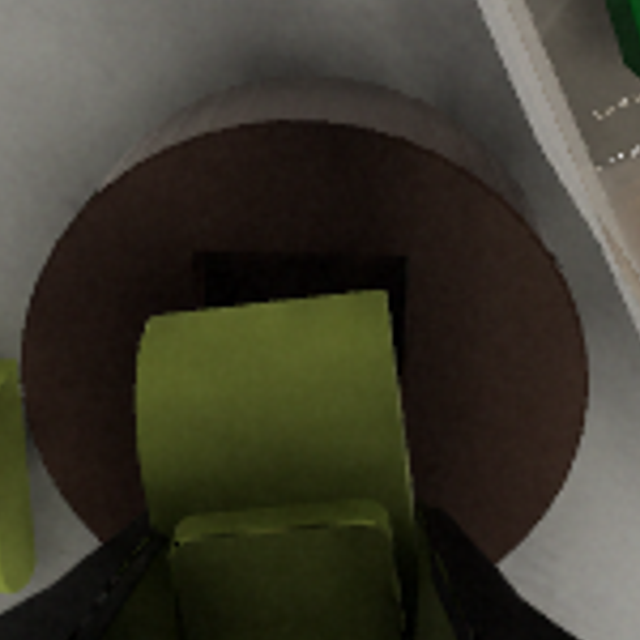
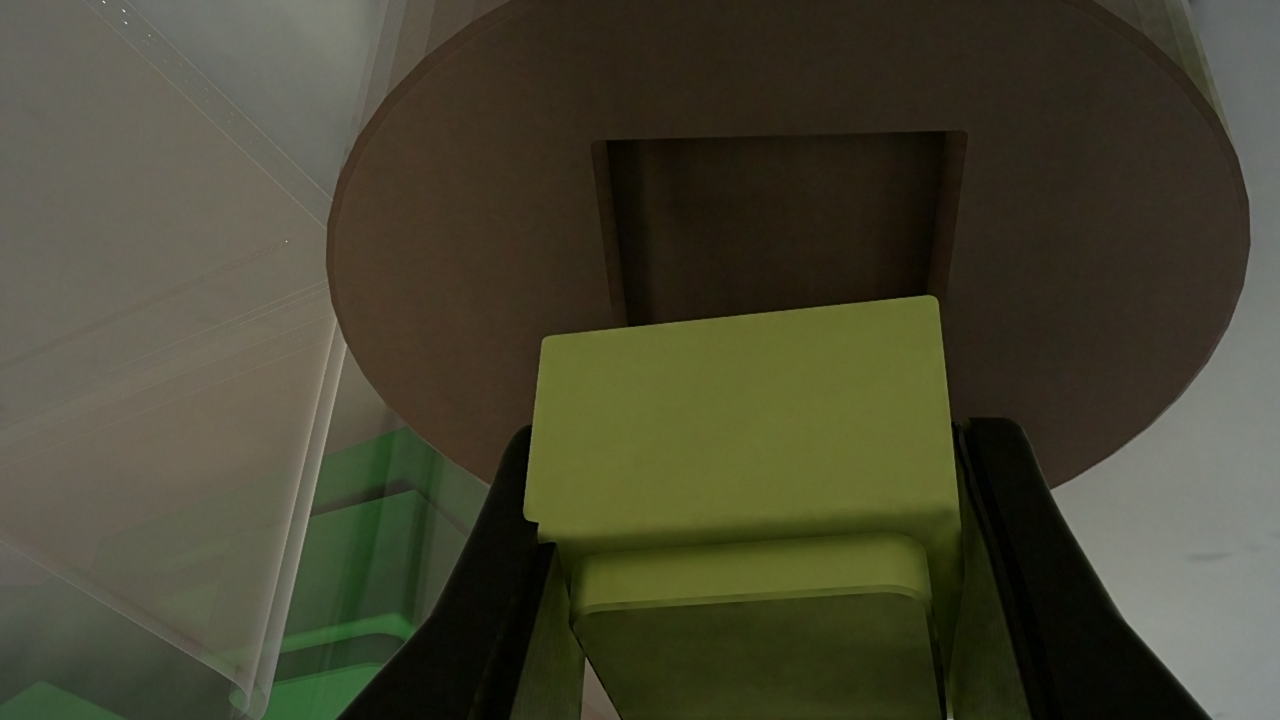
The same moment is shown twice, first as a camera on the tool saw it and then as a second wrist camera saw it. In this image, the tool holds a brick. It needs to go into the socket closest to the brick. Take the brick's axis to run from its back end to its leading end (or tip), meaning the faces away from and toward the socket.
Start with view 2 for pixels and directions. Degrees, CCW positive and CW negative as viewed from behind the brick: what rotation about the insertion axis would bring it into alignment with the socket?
-9°

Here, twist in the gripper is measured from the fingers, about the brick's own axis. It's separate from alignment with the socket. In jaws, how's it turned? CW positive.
-8°

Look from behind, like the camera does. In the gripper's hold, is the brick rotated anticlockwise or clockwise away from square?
It's rotated anticlockwise by 8 degrees.

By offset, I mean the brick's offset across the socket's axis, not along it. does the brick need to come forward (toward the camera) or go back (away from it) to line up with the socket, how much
forward, 0.7 mm
